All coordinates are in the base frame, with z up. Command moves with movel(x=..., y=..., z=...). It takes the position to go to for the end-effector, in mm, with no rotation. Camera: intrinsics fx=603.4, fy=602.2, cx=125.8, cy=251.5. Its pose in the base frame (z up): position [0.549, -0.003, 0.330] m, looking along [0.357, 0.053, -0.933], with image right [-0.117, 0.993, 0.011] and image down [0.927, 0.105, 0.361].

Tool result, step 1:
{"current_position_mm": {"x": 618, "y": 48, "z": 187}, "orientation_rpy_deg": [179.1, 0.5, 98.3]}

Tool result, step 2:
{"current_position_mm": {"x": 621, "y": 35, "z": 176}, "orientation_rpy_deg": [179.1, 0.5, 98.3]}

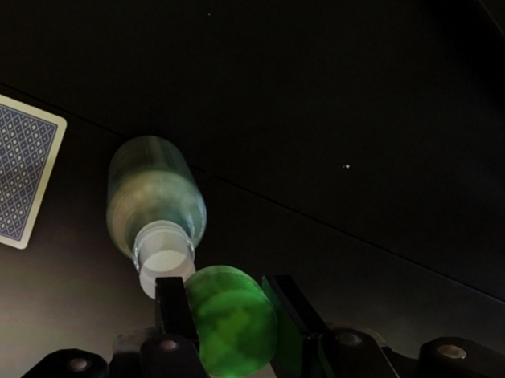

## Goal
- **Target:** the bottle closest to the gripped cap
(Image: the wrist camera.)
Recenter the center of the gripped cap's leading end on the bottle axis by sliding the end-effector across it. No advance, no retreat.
movel(x=633, y=25, z=176)

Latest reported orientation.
[179.1, 0.5, 98.3]
